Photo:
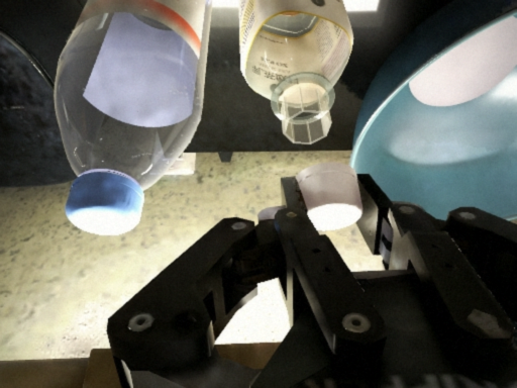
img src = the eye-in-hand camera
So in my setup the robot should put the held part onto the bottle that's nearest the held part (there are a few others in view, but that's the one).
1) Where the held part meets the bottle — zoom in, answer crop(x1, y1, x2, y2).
crop(230, 90, 410, 270)
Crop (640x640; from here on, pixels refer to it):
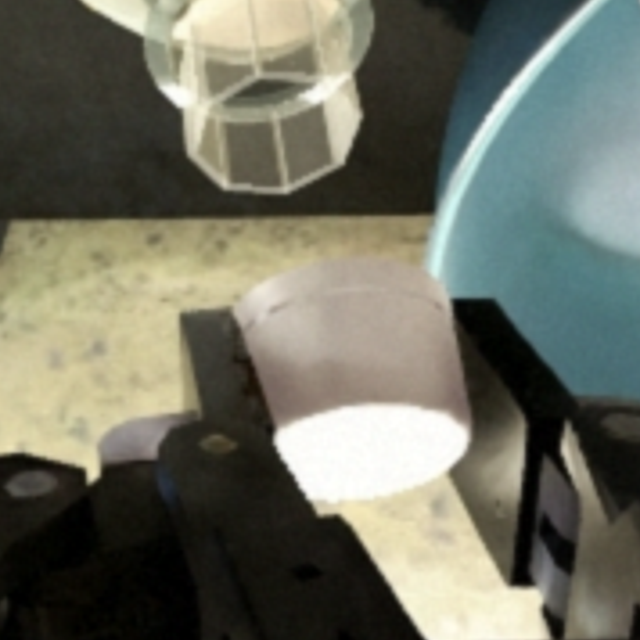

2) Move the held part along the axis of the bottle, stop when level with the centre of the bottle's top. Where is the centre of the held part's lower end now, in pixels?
[312, 184]

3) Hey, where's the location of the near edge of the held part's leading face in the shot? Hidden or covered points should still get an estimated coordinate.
[327, 258]

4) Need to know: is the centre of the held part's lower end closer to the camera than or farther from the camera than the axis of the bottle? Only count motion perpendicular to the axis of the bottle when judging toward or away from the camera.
Farther

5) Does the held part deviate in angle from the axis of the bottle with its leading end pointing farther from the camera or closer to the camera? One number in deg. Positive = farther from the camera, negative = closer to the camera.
-4

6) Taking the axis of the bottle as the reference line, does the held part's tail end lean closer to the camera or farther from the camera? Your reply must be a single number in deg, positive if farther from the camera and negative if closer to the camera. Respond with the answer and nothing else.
4

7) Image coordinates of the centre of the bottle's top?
[273, 135]

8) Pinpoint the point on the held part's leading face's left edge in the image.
[226, 337]

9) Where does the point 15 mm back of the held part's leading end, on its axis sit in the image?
[352, 421]

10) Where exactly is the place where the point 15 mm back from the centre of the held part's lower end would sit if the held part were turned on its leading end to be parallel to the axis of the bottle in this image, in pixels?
[353, 416]

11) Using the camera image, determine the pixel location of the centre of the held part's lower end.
[336, 320]
